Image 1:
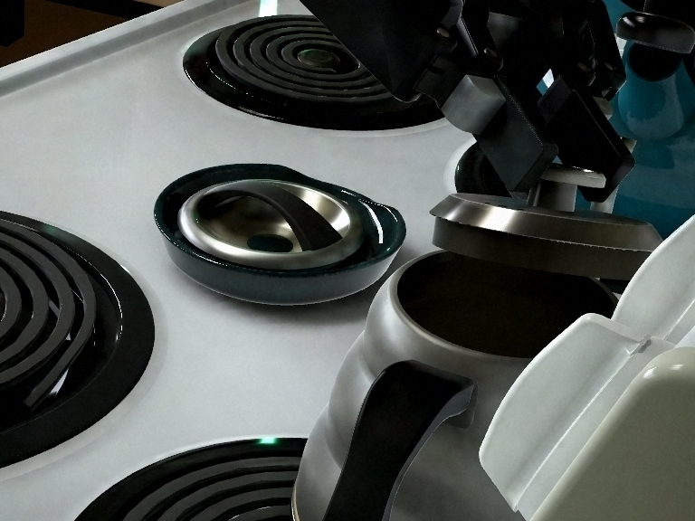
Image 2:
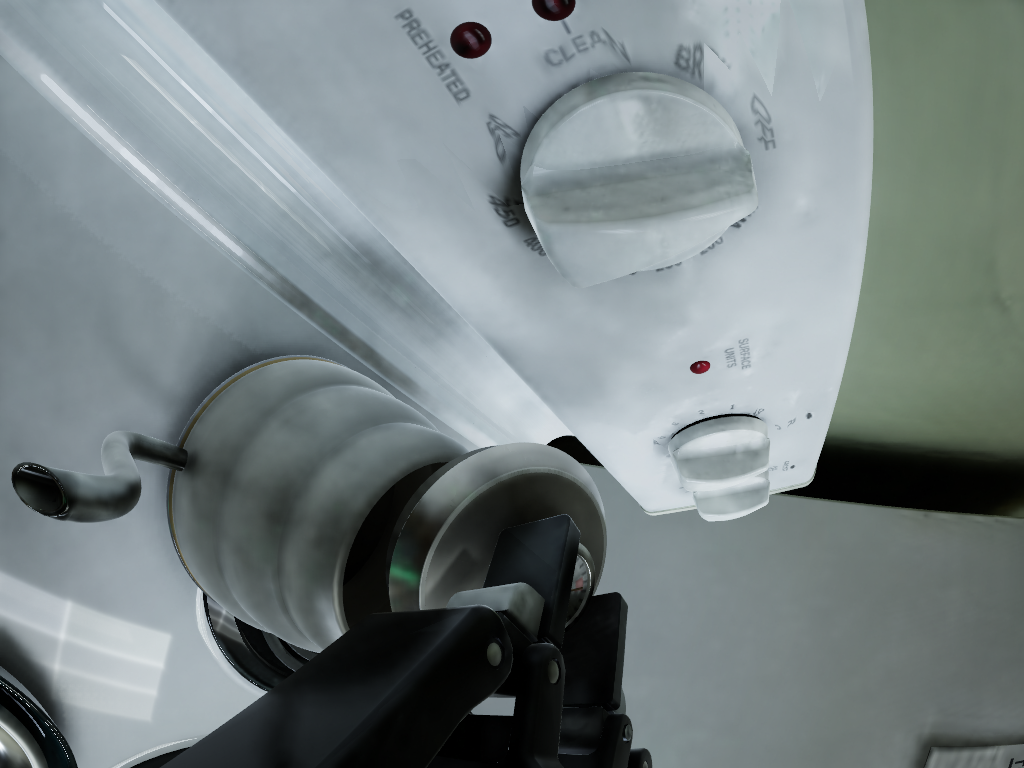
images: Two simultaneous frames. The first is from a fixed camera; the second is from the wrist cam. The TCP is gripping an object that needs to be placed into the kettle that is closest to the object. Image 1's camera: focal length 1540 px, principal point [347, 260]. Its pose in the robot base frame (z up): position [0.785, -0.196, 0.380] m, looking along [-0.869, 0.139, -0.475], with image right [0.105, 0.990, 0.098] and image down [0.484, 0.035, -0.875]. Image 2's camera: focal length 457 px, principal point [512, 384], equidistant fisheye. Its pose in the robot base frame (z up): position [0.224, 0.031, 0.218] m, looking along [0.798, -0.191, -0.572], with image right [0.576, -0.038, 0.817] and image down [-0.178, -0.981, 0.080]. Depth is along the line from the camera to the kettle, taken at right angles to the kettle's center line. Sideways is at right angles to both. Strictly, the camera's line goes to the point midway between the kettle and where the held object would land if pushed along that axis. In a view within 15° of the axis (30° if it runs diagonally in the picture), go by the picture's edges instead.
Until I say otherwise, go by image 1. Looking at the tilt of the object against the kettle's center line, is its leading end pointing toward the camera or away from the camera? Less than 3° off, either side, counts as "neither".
toward
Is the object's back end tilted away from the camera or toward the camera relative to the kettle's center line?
away
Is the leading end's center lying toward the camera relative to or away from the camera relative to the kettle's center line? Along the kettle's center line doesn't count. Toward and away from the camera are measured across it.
toward
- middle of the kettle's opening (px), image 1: [506, 301]
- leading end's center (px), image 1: [542, 259]
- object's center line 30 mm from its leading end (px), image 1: [556, 173]
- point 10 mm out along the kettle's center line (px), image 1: [510, 277]
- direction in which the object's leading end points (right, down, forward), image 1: [-0.14, 0.98, 0.11]
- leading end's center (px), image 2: [495, 556]
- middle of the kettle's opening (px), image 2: [431, 566]
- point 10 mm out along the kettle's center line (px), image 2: [451, 575]
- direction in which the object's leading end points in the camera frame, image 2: [-0.55, -0.05, 0.84]
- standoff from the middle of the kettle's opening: 23 mm
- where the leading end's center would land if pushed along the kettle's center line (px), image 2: [446, 538]
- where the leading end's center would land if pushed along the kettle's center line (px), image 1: [532, 315]
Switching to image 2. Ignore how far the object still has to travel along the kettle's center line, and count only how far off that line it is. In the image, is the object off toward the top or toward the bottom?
Top
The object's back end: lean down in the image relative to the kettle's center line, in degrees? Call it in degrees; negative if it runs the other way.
10
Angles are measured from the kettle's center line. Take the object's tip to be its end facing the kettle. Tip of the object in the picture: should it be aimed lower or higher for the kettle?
lower
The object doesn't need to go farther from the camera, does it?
No, it doesn't.
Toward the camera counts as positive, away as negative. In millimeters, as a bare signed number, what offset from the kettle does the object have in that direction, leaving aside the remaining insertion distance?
-2
